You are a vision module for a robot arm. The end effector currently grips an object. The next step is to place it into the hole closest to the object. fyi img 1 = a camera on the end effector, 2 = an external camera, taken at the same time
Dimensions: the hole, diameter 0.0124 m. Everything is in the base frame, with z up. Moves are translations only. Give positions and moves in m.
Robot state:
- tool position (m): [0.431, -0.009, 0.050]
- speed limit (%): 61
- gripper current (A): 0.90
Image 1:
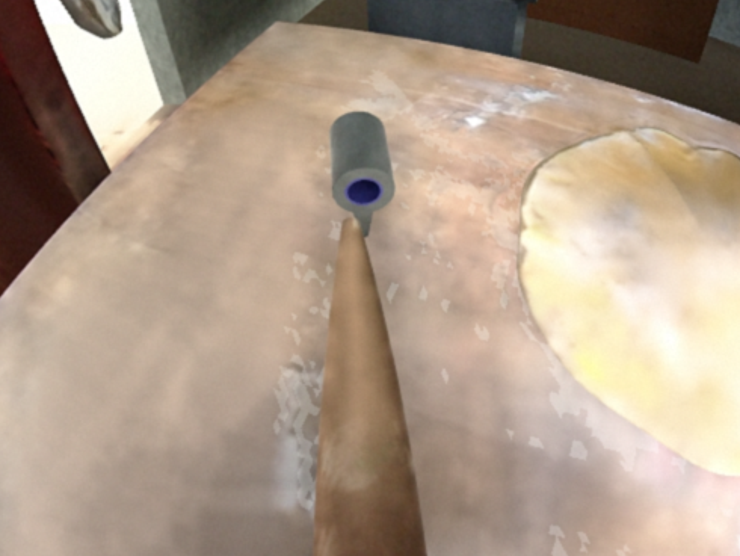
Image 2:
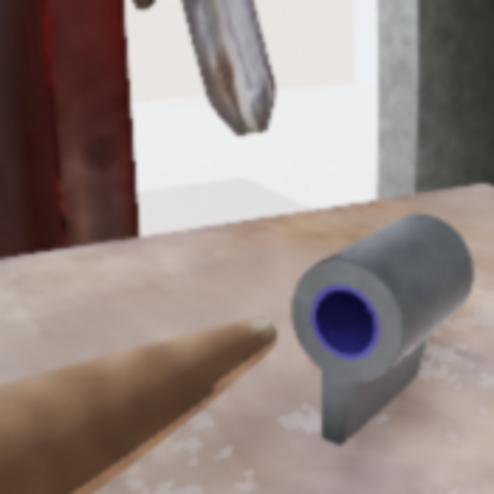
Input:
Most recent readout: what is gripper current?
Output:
0.90 A
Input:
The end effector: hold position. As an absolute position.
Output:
[0.431, -0.009, 0.050]
